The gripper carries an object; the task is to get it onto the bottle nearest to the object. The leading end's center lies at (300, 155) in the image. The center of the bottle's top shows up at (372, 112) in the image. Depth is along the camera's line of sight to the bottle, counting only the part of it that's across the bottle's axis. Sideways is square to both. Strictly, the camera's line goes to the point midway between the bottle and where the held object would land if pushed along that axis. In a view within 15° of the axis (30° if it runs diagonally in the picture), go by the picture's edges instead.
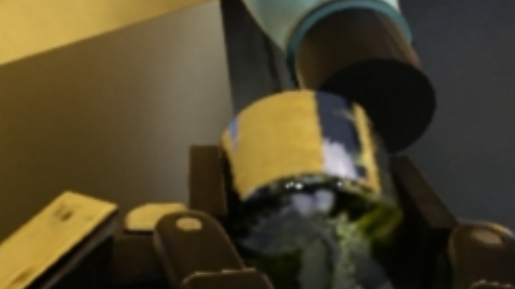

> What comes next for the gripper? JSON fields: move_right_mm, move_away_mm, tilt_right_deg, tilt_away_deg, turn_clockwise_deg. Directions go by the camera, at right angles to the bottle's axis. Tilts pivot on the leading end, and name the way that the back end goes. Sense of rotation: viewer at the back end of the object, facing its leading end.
{"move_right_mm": 20.2, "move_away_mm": 10.7, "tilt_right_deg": 4, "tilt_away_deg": 0, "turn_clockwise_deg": 0}
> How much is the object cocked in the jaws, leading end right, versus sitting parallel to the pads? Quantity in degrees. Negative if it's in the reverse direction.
1.6
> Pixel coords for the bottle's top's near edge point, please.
(358, 61)
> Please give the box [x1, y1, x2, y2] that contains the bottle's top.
[309, 58, 436, 161]
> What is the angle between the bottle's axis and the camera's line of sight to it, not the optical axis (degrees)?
38.6°
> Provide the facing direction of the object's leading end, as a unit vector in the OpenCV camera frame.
[0.05, -0.56, 0.83]
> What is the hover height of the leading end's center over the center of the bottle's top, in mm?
21.6 mm
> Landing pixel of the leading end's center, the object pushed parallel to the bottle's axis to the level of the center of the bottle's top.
(287, 103)
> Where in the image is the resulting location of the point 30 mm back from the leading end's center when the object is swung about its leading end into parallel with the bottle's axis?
(322, 250)
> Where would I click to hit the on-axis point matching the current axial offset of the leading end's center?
(393, 165)
